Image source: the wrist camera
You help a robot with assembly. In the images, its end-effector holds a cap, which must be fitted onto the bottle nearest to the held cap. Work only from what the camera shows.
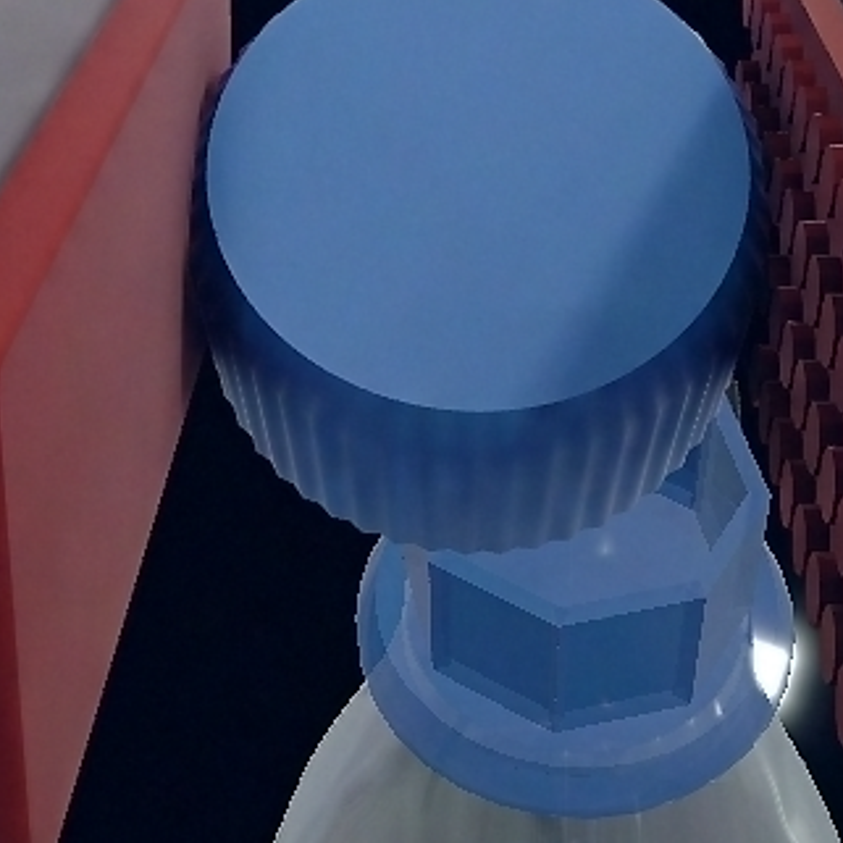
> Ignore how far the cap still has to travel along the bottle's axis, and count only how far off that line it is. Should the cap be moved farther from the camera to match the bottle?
Yes
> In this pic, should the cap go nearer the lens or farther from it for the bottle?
Farther
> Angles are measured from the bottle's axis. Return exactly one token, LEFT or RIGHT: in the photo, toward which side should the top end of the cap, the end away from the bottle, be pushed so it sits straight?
LEFT
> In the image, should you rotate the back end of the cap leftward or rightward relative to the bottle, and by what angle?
Leftward, 2°
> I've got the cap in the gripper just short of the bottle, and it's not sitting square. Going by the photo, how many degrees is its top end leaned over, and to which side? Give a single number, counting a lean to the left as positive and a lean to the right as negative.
-2°
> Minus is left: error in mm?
-7.0 mm
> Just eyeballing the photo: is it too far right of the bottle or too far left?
It's too far left.
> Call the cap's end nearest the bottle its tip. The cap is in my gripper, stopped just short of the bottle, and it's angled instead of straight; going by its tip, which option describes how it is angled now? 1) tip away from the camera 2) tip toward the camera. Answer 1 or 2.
1
